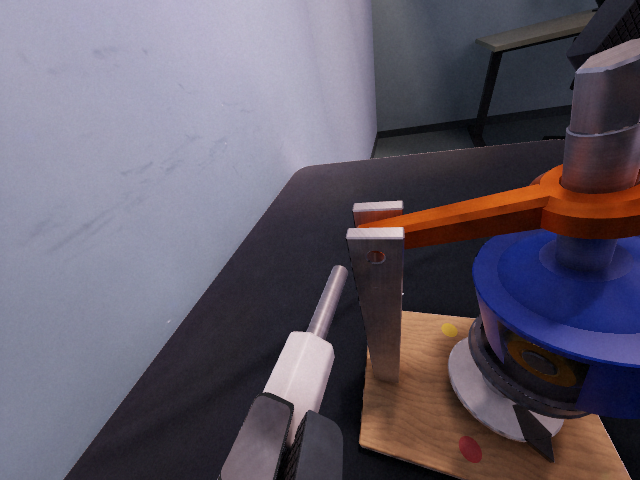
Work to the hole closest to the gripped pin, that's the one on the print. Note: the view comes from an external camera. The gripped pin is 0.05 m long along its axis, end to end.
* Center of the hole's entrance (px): (375, 257)
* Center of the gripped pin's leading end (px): (341, 269)
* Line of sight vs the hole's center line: 48.3 degrees
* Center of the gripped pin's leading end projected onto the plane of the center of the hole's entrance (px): (344, 255)
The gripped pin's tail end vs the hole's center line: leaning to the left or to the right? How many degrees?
5.8 degrees left
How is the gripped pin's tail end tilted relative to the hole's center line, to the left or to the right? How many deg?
5.8 degrees left
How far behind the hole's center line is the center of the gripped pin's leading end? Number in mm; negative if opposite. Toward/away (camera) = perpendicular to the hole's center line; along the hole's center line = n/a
2.4
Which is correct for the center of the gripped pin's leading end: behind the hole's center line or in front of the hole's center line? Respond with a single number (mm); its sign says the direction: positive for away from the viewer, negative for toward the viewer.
2.4
